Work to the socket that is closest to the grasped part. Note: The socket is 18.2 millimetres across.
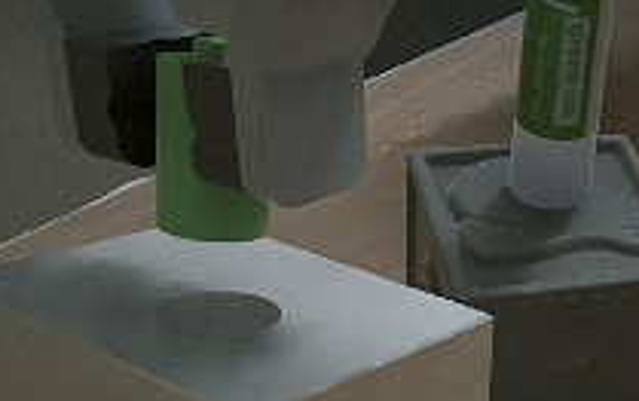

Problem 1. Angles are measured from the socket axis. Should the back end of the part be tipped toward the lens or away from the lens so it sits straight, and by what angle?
Toward the lens, 3.5°
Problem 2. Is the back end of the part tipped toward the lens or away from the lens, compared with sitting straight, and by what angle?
Away from the lens, 3.5°
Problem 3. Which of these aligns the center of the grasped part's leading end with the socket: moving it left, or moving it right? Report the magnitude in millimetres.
Right, 0.2 mm
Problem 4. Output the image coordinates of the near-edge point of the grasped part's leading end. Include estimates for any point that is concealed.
(213,243)
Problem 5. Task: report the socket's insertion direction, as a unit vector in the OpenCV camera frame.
[-0.08, 0.94, 0.34]
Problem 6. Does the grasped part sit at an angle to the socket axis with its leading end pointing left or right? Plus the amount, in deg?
Left, 4.7°
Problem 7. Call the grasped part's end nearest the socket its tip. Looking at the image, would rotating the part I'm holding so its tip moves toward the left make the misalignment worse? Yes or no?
Yes
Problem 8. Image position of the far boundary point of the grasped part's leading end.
(212,216)
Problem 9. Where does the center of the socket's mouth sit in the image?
(216,314)
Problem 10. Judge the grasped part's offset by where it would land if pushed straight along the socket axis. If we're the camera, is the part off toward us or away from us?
away from us
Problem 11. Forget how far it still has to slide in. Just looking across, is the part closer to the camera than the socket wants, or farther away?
farther away
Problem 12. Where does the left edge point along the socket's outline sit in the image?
(148,316)
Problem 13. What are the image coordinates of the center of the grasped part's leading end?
(212,229)
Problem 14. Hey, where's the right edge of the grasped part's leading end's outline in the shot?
(268,233)
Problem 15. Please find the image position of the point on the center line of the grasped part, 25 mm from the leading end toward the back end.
(223,55)
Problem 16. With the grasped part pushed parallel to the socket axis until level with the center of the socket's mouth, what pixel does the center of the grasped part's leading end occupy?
(214,298)
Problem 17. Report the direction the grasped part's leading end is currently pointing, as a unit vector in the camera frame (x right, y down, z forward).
[-0.14, 0.95, 0.26]
